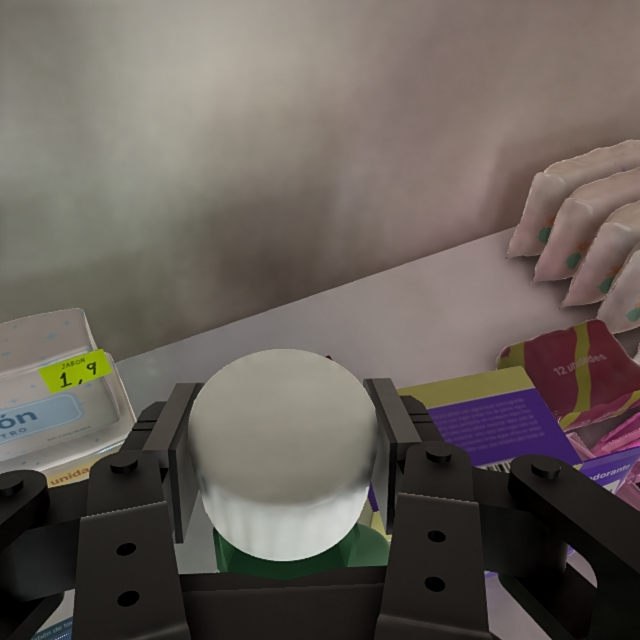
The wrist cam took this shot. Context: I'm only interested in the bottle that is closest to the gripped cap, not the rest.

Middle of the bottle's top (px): (286, 533)
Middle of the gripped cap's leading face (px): (285, 480)
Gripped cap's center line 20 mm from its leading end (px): (285, 446)
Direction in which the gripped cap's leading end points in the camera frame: [-0.05, 0.62, 0.78]
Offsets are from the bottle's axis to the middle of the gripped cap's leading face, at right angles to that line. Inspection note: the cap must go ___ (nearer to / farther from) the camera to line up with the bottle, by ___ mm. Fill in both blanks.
Nearer to, 13 mm
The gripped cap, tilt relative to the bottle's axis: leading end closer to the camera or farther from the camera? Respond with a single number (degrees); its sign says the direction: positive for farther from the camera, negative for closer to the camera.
+4
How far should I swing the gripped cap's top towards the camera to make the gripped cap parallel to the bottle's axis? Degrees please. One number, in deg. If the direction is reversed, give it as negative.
-4
